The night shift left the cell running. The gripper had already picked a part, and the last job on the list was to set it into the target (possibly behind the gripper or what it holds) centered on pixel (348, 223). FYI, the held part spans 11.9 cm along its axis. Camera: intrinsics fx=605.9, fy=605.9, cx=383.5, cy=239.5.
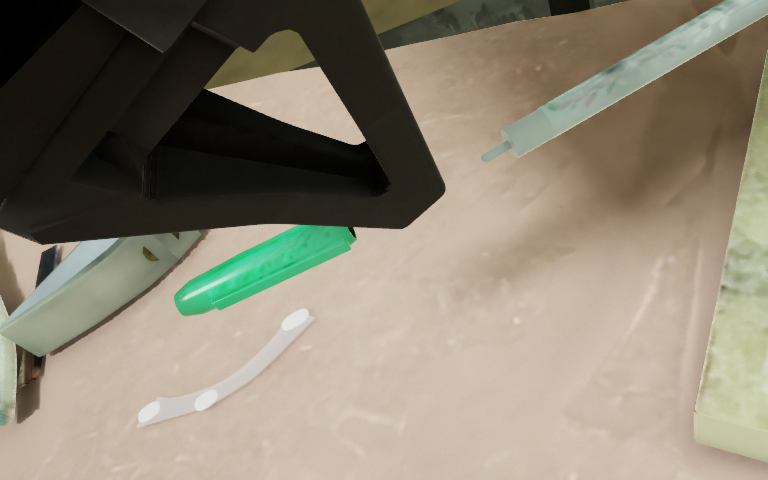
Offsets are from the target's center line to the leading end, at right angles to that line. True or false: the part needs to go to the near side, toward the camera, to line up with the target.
False

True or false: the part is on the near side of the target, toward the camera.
True

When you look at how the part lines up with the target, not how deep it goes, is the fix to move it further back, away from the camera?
Yes

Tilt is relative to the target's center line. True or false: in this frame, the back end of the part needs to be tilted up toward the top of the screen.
False

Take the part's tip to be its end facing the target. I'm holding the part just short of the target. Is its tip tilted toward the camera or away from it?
Toward the camera.
